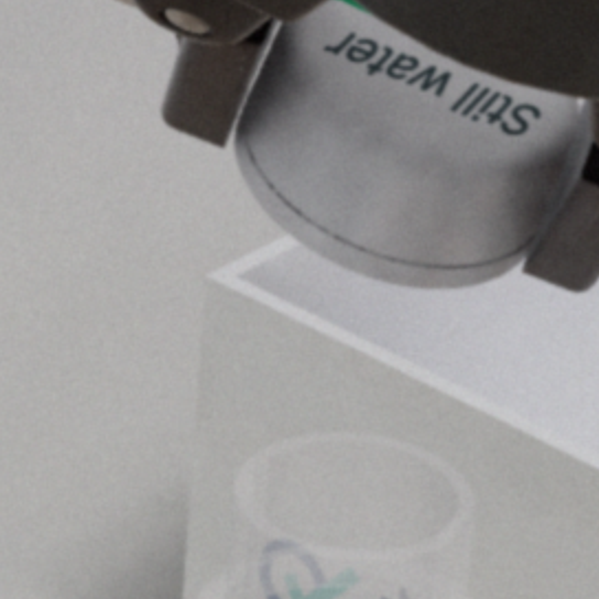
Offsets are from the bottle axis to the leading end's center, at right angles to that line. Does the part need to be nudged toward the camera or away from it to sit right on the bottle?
Toward it
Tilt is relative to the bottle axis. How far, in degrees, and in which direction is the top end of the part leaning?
13° to the right
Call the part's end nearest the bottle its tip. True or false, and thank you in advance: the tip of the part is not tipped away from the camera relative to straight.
False
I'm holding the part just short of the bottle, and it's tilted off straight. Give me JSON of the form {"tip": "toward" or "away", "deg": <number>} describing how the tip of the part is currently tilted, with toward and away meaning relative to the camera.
{"tip": "away", "deg": 9}
